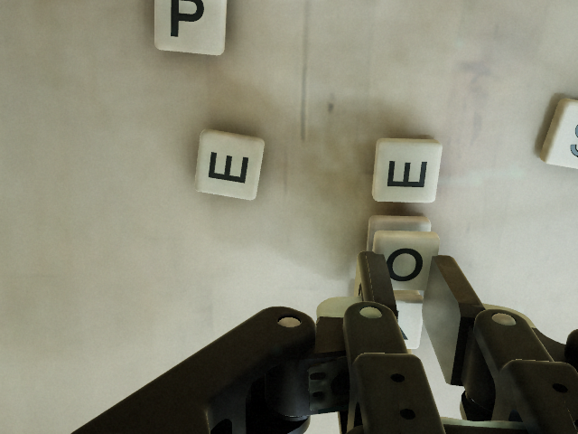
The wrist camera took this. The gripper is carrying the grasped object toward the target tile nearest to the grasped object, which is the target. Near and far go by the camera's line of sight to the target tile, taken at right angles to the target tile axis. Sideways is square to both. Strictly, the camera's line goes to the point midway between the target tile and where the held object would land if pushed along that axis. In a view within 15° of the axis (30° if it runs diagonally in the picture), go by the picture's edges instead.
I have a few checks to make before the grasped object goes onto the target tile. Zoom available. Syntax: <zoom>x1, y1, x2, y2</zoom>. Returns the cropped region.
<zoom>320, 180, 460, 320</zoom>
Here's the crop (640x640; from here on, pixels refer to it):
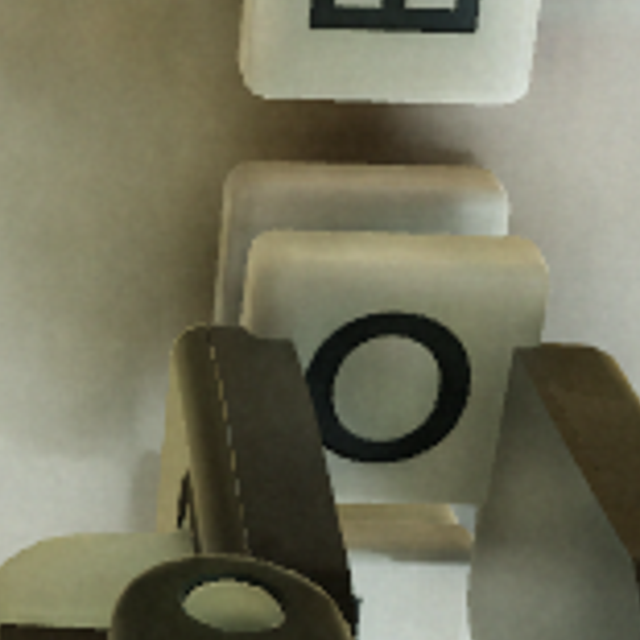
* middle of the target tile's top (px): [360, 314]
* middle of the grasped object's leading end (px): [378, 354]
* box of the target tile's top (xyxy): [211, 183, 516, 440]
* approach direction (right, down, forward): [0.01, -0.39, 0.92]
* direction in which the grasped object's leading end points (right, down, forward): [0.00, -0.47, 0.88]
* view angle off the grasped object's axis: 34 degrees
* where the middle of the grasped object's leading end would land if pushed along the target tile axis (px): [362, 314]
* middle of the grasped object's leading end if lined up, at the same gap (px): [376, 355]
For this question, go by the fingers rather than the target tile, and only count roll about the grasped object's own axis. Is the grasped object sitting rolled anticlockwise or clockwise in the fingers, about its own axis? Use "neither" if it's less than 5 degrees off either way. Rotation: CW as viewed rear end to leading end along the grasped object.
neither
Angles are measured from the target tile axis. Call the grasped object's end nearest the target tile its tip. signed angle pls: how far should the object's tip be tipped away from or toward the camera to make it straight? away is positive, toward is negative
+5°
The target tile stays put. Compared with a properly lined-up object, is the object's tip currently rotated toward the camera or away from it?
The tip is rotated 5° toward the camera.
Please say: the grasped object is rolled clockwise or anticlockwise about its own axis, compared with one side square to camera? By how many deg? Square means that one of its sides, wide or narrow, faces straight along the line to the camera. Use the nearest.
clockwise, 22 degrees
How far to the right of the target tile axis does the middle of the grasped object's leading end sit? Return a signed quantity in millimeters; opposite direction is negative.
0
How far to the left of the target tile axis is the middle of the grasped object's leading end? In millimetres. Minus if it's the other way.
0
